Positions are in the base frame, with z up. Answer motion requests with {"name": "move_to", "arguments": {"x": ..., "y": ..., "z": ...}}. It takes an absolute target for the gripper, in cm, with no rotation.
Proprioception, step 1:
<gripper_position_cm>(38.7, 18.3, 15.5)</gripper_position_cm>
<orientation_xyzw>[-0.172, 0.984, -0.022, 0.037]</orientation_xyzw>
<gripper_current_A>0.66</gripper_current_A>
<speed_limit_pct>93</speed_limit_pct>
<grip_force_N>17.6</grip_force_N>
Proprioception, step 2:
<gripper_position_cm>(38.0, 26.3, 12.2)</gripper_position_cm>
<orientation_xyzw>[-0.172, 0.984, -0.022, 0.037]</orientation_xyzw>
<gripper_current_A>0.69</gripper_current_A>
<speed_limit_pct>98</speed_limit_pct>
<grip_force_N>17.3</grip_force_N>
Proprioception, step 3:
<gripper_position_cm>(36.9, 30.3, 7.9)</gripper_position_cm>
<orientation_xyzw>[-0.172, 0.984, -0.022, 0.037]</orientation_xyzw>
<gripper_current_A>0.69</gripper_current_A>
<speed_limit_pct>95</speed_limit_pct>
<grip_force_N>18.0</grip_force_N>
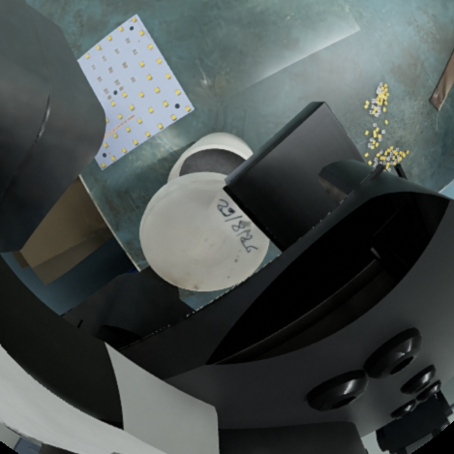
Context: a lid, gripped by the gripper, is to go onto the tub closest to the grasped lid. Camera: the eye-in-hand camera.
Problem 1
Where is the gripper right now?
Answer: (36.9, 30.3, 7.9)

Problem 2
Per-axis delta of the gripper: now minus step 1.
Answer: (-1.8, 12.0, -7.6)
